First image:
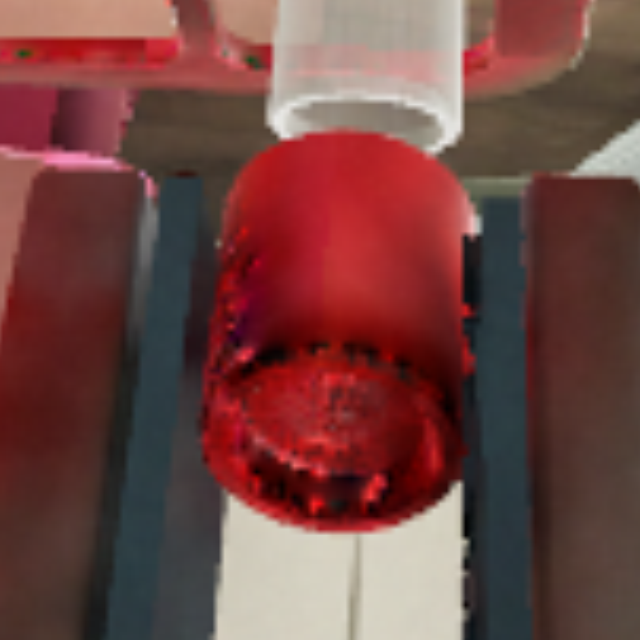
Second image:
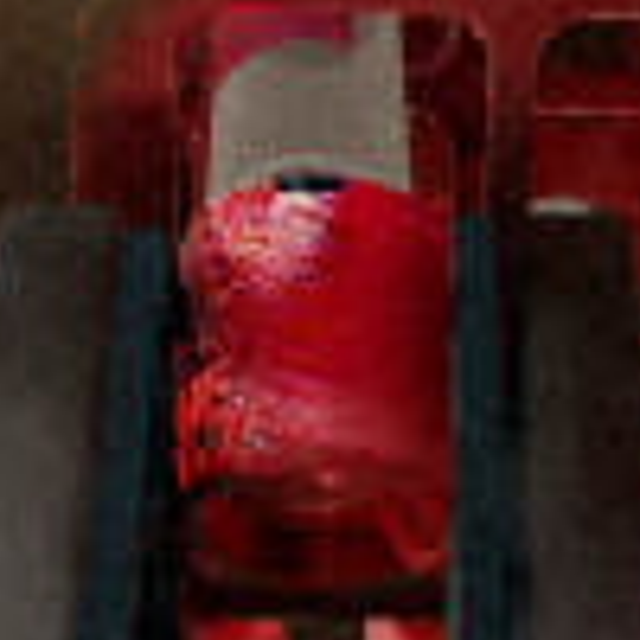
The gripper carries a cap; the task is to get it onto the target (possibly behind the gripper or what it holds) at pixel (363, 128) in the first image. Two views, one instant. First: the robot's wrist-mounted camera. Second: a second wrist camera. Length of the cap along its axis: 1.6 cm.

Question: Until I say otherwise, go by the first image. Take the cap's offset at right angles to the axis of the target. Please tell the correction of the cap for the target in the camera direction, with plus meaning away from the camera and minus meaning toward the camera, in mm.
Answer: -2 mm
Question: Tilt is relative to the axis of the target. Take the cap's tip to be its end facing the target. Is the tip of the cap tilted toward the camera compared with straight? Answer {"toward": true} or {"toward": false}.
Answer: {"toward": false}
